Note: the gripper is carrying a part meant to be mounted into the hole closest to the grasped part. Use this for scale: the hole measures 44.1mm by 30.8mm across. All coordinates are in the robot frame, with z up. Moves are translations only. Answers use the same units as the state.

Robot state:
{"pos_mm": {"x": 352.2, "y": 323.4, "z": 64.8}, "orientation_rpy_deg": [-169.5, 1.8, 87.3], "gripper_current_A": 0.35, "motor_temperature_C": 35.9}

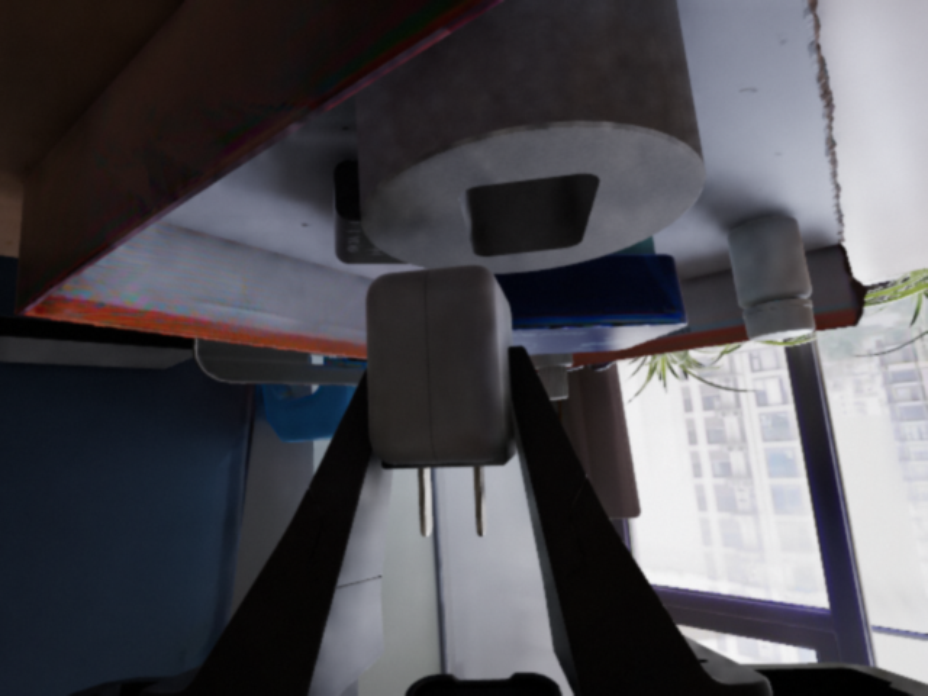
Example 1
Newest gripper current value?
0.35 A

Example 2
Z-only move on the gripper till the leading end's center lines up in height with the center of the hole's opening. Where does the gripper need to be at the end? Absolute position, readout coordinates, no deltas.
{"x": 352.2, "y": 323.4, "z": 50.0}
